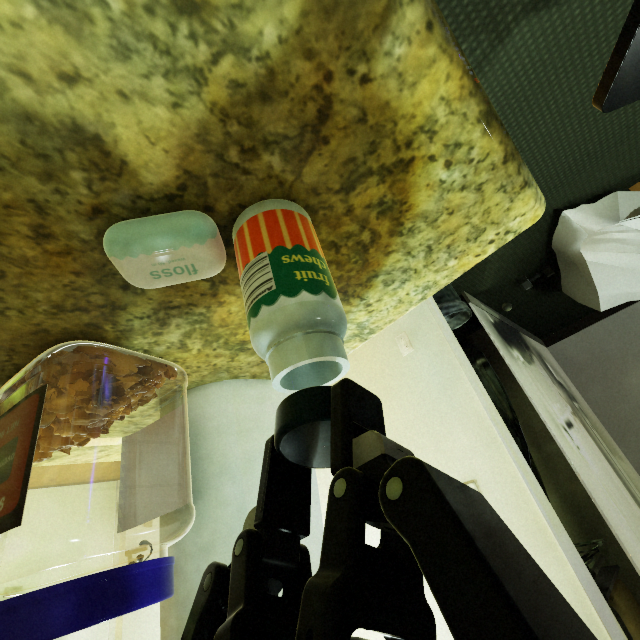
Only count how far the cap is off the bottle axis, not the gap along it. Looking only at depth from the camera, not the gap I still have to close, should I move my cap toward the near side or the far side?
Toward the far side.
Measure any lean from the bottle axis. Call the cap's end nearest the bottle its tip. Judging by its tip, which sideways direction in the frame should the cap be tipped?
Left
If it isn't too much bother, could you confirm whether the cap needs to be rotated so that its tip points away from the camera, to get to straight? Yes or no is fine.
No
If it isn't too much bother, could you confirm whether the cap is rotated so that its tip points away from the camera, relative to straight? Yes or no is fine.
Yes
